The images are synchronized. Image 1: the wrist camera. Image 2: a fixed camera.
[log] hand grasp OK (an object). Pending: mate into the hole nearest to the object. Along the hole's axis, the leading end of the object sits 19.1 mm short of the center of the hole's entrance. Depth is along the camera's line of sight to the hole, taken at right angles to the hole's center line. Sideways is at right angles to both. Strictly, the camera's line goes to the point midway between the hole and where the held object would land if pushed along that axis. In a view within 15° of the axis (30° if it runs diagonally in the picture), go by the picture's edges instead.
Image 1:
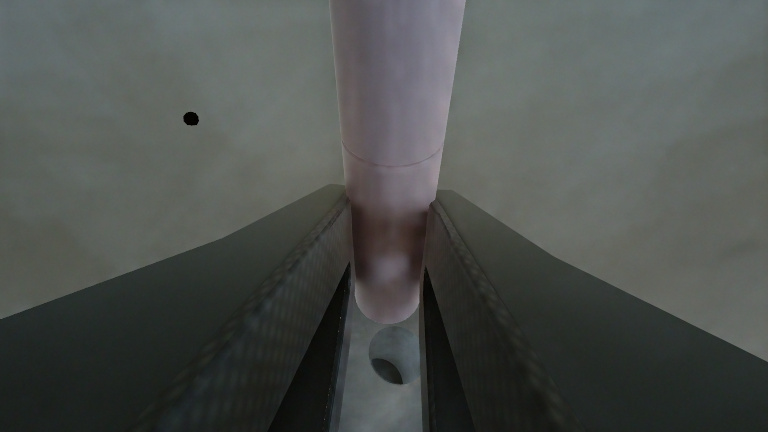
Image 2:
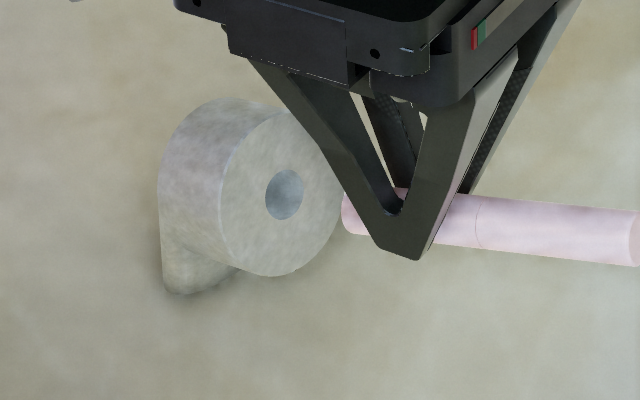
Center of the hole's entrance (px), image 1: [397, 354]
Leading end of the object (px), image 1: [387, 295]
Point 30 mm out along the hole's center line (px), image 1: [436, 293]
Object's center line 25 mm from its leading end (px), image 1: [390, 216]
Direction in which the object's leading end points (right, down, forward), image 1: [-0.01, 0.65, 0.76]
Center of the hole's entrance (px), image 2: [284, 194]
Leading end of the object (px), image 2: [354, 208]
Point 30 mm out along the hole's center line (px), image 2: [361, 215]
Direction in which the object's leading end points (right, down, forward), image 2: [-0.80, -0.08, 0.59]
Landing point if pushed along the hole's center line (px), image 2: [306, 195]
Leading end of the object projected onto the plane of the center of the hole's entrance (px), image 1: [370, 332]

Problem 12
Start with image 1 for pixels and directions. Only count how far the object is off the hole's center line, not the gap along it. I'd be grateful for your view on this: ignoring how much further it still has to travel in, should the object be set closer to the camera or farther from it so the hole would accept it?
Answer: closer

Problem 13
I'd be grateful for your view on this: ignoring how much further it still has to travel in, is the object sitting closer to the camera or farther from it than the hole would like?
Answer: farther

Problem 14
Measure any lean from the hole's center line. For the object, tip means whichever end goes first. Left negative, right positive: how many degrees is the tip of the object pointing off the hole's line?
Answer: 11°

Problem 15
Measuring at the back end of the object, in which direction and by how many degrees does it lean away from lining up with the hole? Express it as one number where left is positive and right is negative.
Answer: +11°

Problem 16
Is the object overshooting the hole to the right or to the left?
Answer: left

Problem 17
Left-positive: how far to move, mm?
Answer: -8.1 mm
